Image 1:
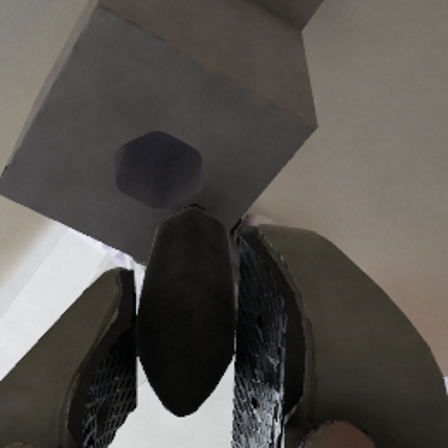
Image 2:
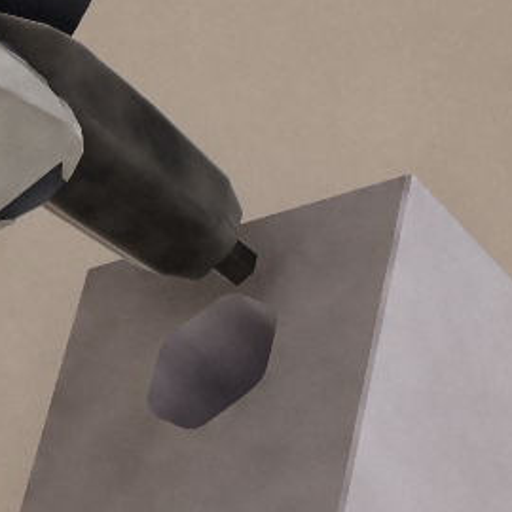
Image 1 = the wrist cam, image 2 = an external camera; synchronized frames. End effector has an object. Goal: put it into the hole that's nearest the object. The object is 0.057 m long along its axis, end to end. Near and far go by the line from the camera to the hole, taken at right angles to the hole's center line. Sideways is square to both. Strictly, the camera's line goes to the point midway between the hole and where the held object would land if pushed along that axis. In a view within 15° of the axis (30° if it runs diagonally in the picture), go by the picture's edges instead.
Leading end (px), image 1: (194, 213)
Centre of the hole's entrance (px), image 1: (158, 171)
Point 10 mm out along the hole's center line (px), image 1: (154, 198)
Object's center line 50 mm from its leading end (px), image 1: (182, 377)
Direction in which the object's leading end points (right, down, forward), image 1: [0.05, -0.51, 0.86]
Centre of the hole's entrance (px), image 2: (211, 360)
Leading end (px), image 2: (241, 267)
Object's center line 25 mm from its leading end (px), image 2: (109, 164)
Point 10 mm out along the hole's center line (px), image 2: (164, 317)
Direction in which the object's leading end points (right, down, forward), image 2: [0.64, 0.50, 0.58]
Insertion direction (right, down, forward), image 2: [0.57, 0.55, 0.61]
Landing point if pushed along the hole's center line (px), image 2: (253, 279)
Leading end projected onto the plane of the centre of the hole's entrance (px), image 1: (194, 206)

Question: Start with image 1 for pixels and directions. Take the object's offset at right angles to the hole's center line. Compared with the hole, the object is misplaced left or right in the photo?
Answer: Right

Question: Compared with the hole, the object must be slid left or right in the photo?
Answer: Left

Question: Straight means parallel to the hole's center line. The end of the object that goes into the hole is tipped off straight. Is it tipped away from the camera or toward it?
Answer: away

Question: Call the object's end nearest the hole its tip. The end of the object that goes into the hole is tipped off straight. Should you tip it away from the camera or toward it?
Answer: toward

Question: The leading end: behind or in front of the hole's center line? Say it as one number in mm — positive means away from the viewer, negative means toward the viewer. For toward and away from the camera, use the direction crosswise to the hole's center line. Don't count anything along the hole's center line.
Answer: 9

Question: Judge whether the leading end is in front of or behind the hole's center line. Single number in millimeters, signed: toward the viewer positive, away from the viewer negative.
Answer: -9
